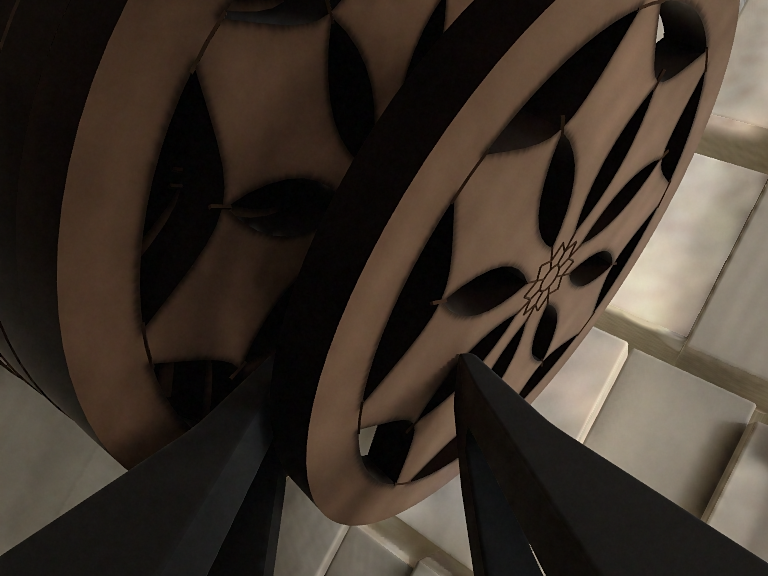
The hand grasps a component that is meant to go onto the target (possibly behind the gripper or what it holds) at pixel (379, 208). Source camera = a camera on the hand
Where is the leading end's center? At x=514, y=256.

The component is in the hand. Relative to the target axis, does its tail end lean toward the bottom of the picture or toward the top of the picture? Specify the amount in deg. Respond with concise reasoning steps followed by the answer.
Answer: Leading end at x=514, y=256
10 mm back along its center line: x=550, y=278
If it were straight, that would be at x=554, y=273
The difference has a component of 6.5 px toward the bottom of the picture
At about 4.6 px/mm, that's 6.5 / 4.6 = 1.4 mm
Its tail end leans asin(1.4 / 10) = 8° that way, so its leading end points toward the top of the picture
=> down, 8 degrees
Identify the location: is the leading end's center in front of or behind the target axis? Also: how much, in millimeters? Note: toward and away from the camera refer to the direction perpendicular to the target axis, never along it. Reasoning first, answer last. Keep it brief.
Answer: Leading end at x=514, y=256, target at x=379, y=208
Gap along the axis ≈ 23.8 mm
Pushed straight on, it lands at x=427, y=219
Its miss has a component of 47.4 px away from the viewer
Scale that way ≈ 2.02 px/mm
Offset = 47.4 / 2.02 = 23.5 mm
=> behind, 23.5 mm
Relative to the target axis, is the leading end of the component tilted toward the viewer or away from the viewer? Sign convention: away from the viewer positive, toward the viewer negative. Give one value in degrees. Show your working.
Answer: If it were straight, the component would be seen about 74° from end-on
It's seen about 69° from end-on
Its tail end leans 74 - 69 = 5° toward the viewer, so its leading end points away from the viewer
=> 5
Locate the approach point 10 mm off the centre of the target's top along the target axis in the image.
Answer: x=419, y=225
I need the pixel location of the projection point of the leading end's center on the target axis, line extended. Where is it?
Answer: x=478, y=251
